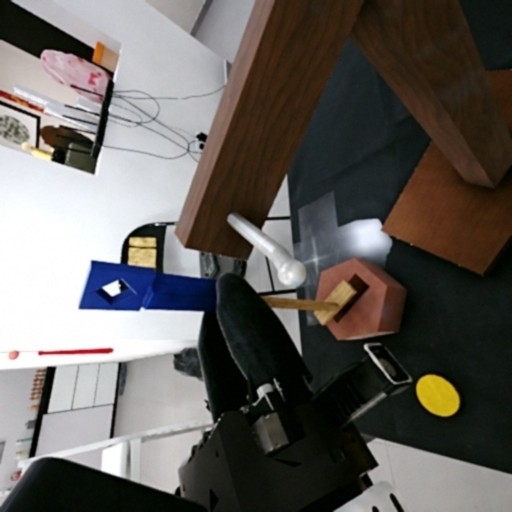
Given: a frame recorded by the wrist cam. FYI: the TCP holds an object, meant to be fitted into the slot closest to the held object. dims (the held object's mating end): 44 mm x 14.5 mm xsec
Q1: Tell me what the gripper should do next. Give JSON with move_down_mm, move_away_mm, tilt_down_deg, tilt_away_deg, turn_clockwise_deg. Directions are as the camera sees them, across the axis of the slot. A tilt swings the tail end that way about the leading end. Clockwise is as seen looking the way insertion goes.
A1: {"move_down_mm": -5.1, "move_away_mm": 1.8, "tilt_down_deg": 0, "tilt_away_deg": 0, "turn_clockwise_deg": -3}

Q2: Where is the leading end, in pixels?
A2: [335, 303]

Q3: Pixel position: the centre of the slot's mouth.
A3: [346, 298]

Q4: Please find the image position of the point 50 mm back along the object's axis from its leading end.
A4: [298, 299]

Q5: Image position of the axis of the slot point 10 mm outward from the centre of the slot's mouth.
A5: [340, 297]

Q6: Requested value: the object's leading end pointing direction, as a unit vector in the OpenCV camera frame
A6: [0.77, 0.16, 0.61]

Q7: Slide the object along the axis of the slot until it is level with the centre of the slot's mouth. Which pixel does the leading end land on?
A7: [347, 304]

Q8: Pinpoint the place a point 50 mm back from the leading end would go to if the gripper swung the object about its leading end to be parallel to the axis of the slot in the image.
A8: [298, 299]
